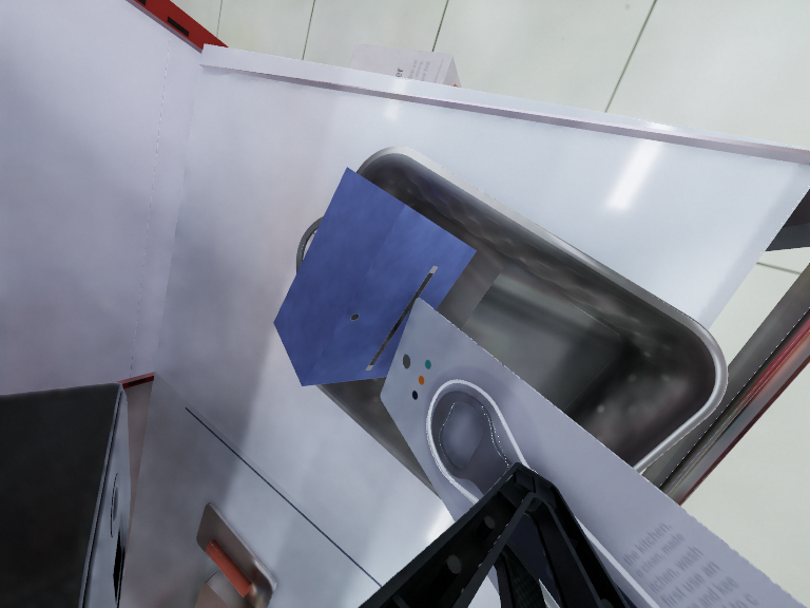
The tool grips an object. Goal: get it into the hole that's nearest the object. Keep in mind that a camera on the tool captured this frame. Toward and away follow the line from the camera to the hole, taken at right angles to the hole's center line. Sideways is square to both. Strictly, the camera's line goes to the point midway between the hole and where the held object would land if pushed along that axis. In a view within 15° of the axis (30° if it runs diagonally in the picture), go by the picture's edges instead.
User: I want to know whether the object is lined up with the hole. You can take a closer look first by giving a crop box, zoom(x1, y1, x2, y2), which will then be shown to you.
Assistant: zoom(250, 220, 540, 510)
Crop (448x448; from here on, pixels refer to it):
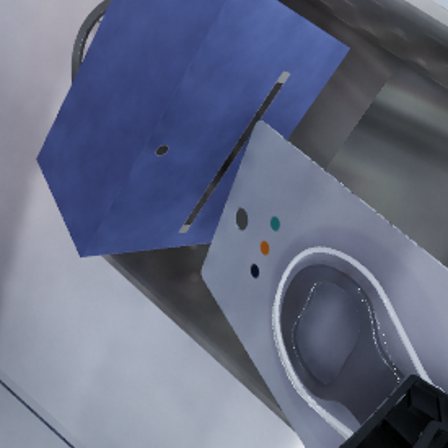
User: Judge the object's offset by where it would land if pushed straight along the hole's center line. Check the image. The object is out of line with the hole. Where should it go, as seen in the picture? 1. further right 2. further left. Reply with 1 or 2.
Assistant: 1
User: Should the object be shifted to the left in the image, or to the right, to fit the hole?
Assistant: It should be shifted to the right.
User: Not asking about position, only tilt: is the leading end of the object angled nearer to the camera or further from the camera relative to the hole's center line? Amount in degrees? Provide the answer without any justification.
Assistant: Further, 13°
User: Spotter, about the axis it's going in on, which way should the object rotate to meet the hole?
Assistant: Clockwise
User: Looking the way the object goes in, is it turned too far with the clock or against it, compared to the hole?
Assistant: Against it
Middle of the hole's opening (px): [230, 158]
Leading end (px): [227, 201]
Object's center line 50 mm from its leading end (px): [307, 300]
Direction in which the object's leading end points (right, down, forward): [-0.50, -0.45, 0.74]
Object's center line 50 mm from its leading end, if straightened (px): [314, 310]
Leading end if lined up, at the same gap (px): [252, 183]
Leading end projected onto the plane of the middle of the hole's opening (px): [206, 175]
